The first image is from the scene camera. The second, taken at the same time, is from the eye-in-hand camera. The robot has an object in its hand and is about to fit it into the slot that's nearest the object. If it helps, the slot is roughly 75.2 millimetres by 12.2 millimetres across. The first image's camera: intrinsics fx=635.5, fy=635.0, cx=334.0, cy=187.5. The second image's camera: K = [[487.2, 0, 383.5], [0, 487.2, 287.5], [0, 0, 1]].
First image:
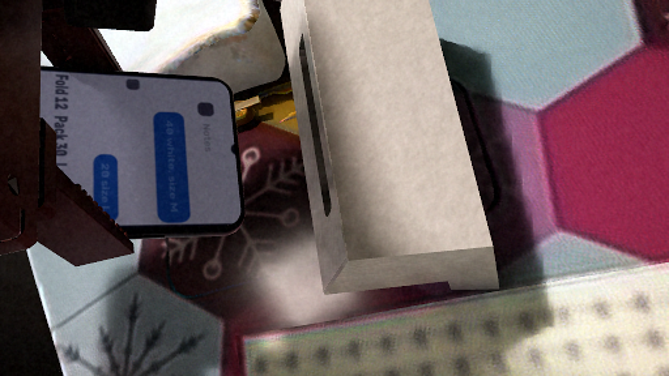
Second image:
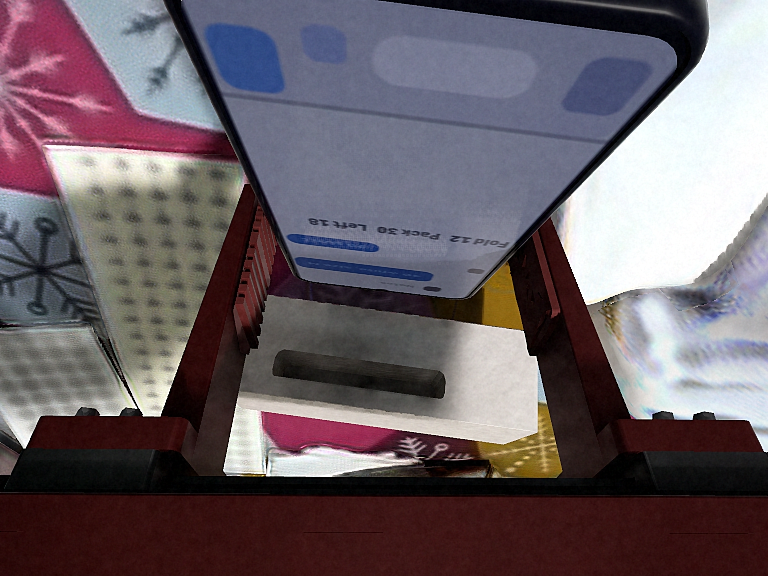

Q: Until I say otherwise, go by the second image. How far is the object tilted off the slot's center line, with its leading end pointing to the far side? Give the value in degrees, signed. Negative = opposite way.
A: 9
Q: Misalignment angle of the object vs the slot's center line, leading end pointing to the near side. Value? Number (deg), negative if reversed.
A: -9
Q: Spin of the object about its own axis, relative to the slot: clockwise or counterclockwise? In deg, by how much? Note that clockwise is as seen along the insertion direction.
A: Counterclockwise, 1 degree
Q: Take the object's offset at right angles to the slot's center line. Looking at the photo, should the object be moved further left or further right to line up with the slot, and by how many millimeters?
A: Further left, 5.7 mm
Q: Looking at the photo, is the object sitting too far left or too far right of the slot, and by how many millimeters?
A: Too far right, 5.7 mm
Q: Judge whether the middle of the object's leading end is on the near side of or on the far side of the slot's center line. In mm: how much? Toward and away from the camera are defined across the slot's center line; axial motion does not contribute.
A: Far side, 32.3 mm
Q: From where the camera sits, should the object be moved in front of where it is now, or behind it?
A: in front
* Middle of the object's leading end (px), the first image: (238, 154)
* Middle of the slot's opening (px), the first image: (313, 122)
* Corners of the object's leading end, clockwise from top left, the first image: (234, 85), (247, 219), (243, 227), (230, 96)
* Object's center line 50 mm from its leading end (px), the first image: (111, 151)
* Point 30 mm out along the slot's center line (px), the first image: (233, 126)
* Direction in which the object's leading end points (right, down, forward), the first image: [0.93, 0.01, 0.36]
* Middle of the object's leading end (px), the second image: (382, 282)
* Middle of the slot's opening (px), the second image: (359, 373)
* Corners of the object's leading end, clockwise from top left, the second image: (308, 264), (458, 282), (457, 301), (305, 283)
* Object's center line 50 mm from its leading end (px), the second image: (390, 241)
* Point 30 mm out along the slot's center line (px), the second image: (360, 355)
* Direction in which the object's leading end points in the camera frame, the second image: [-0.05, 0.25, 0.97]
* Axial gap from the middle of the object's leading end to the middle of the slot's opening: 26.2 mm
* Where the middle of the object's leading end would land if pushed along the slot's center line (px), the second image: (379, 305)
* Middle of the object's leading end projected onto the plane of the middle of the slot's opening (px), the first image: (300, 150)
